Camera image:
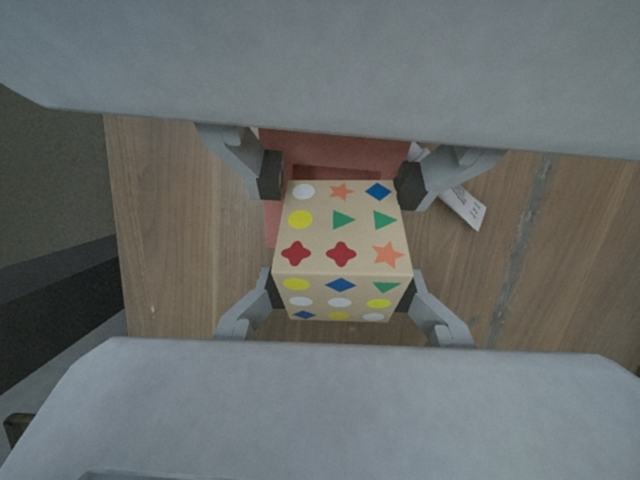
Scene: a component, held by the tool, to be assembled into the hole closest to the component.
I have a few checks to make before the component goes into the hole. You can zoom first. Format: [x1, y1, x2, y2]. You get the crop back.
[180, 40, 480, 340]
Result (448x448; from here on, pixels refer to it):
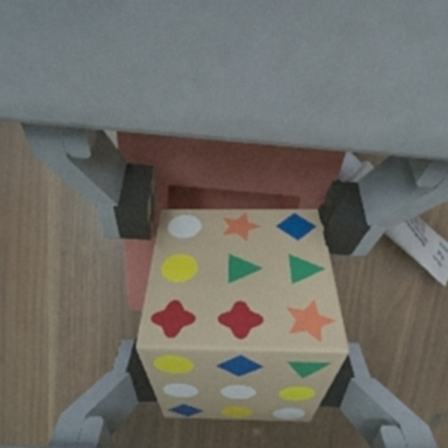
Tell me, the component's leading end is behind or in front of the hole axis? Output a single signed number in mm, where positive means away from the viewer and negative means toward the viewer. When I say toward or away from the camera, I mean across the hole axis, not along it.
-6
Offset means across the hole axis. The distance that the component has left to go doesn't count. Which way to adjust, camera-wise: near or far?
Far.
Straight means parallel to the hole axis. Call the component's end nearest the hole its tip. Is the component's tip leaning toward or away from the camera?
It's leaning toward the camera.
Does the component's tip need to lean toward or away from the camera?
It needs to lean away from the camera.
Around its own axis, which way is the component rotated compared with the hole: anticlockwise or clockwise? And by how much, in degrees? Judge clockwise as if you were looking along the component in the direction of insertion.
7.5 deg anticlockwise
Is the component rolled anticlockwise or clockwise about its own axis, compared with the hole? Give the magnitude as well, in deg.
7.5 deg anticlockwise
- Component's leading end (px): [237, 261]
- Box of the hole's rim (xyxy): [161, 184, 301, 299]
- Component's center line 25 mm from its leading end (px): [237, 311]
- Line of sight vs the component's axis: 47.8 deg
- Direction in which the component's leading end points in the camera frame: [0.05, -0.80, 0.59]
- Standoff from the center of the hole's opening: 20 mm
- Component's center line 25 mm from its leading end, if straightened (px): [242, 302]
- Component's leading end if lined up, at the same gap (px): [226, 275]
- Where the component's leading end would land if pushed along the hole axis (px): [235, 235]
